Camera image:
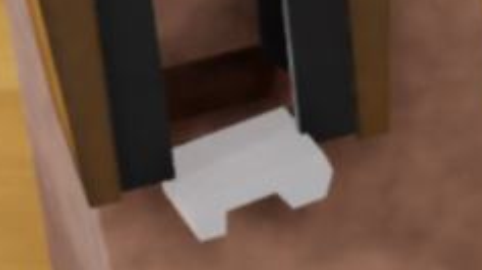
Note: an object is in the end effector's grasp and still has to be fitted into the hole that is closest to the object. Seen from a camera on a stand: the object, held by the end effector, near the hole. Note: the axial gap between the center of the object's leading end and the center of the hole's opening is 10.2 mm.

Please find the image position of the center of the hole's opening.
(213, 94)
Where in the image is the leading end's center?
(226, 150)
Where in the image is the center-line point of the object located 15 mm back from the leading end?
(251, 182)
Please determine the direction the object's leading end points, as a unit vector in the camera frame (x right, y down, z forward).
[-0.16, -0.25, 0.96]
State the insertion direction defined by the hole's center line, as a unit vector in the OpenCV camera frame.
[-0.13, -0.16, 0.98]
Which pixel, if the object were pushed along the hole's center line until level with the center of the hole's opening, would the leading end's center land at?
(211, 135)
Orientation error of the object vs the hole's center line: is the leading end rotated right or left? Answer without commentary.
Left
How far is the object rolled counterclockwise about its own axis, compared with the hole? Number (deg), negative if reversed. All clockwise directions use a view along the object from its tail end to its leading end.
7
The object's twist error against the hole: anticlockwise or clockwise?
The twist error is anticlockwise.
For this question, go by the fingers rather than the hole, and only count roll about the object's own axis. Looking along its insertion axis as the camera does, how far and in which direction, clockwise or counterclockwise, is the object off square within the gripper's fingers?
It's 6° counterclockwise off square in the fingers.
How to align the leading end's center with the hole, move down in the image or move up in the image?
Up
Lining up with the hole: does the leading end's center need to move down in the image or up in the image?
Up
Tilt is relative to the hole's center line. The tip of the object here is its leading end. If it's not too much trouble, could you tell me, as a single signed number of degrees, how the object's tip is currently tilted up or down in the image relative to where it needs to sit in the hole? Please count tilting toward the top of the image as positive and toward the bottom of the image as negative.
+5°
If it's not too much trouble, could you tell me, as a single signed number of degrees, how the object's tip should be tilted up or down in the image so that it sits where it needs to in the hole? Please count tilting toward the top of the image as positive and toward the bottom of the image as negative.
-5°
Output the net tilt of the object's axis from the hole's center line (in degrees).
5
